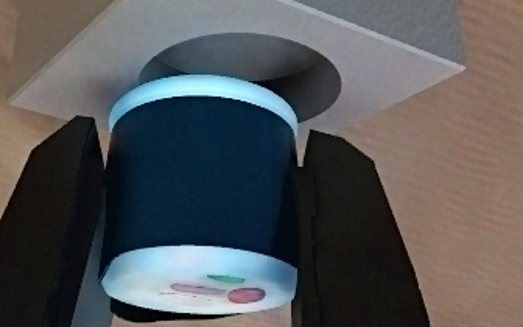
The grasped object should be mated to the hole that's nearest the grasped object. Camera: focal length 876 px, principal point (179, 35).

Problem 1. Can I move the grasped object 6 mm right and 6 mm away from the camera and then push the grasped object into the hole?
No. That move goes the wrong way. Move the grasped object 6 mm right and 6 mm toward the camera. Then push it straight in.
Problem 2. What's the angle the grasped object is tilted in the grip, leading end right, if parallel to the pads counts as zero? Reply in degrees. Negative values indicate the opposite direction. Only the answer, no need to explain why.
1
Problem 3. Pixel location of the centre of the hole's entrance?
(239, 87)
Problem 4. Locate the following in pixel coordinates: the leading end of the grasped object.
(204, 116)
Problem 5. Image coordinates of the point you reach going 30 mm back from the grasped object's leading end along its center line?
(199, 294)
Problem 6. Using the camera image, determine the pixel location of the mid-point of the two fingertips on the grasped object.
(201, 166)
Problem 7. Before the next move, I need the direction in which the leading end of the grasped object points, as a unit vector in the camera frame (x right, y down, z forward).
[0.04, -0.87, 0.49]
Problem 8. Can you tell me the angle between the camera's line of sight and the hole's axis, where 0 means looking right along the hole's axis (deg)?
64 degrees
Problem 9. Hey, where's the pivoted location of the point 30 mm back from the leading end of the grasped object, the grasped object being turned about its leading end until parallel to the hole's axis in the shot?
(199, 294)
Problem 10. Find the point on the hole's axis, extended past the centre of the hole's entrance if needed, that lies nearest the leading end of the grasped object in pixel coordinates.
(239, 101)
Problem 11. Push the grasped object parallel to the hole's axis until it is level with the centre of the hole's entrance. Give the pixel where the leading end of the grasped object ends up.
(204, 102)
